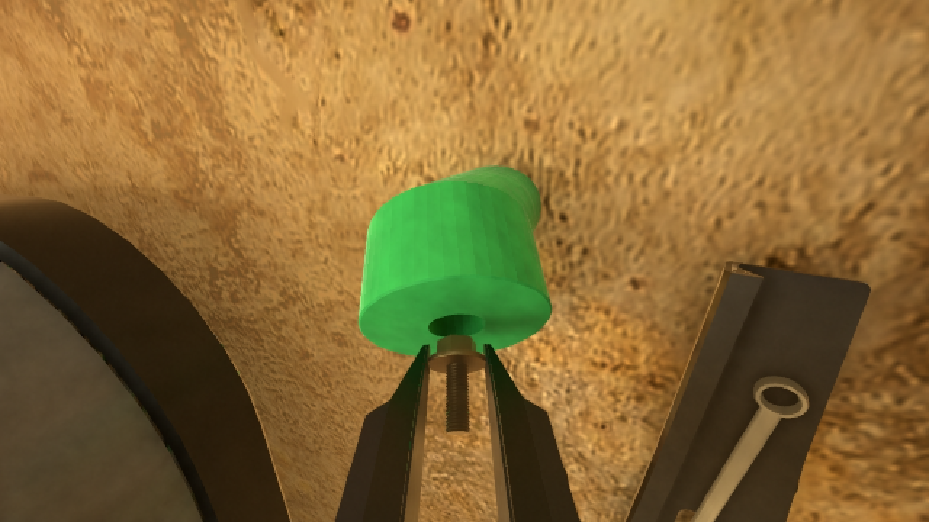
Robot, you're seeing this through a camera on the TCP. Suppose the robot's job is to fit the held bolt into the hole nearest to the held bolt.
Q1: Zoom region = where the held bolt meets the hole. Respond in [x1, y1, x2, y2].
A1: [380, 282, 620, 522]
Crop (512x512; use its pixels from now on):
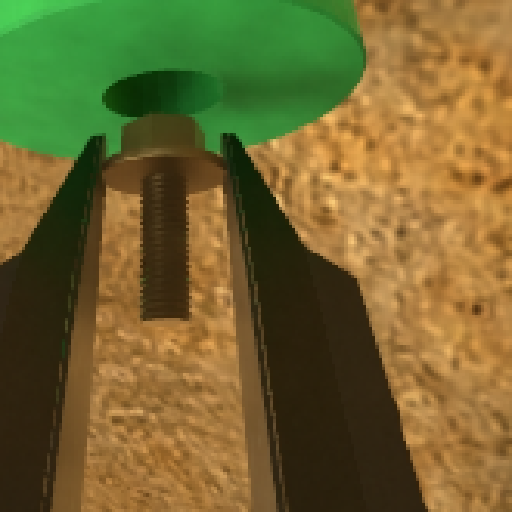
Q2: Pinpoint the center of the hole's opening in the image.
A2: [163, 96]
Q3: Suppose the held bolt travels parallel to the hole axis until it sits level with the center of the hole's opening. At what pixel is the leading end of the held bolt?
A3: [160, 81]
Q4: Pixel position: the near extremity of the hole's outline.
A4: [161, 69]
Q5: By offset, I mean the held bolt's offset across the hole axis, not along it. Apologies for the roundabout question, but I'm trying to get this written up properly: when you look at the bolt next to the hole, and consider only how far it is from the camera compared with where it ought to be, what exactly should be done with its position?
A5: Move it farther from the camera
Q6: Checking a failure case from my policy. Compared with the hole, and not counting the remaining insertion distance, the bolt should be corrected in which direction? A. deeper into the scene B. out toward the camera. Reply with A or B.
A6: A
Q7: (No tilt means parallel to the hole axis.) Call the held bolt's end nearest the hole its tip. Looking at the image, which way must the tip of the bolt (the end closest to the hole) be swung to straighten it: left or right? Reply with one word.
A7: left
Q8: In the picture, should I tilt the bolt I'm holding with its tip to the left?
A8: Yes
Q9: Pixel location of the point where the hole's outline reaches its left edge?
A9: [102, 101]
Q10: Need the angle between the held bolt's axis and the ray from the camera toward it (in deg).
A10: 68 degrees
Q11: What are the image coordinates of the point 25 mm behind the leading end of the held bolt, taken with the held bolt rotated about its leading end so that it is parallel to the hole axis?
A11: [176, 302]
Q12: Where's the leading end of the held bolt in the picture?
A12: [163, 127]
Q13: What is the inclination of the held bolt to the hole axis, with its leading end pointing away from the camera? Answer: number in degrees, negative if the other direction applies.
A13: 1
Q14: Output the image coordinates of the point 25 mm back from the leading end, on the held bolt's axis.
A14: [165, 302]
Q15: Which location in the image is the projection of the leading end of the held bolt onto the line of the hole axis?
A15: [167, 140]
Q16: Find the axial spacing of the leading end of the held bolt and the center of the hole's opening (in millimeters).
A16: 8 mm
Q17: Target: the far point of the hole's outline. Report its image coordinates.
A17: [165, 119]
